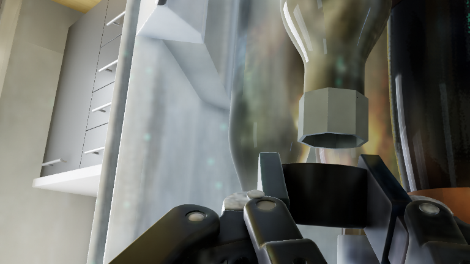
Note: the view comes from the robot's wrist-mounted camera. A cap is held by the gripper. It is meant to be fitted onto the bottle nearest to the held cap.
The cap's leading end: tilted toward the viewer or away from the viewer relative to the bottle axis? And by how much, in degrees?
toward, 5.5°
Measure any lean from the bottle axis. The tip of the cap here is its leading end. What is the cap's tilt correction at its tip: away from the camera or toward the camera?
The tip needs 5.5° away from the camera.
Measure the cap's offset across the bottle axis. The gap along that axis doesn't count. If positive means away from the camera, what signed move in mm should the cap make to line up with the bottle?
+7.6 mm
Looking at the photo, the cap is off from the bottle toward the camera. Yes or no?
Yes
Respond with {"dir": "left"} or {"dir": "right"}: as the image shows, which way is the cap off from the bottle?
{"dir": "left"}
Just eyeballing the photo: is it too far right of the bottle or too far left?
It's too far left.
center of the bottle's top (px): x=331, y=141
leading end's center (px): x=322, y=167
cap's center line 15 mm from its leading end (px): x=320, y=211
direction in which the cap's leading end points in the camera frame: [0.07, -0.98, 0.16]
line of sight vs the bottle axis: 75.9°
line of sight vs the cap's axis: 84.5°
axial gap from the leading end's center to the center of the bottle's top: 11.3 mm
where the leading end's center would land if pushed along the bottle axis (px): x=323, y=136
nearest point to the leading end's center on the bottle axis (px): x=331, y=171
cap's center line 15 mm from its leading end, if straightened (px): x=321, y=211
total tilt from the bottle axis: 5.6°
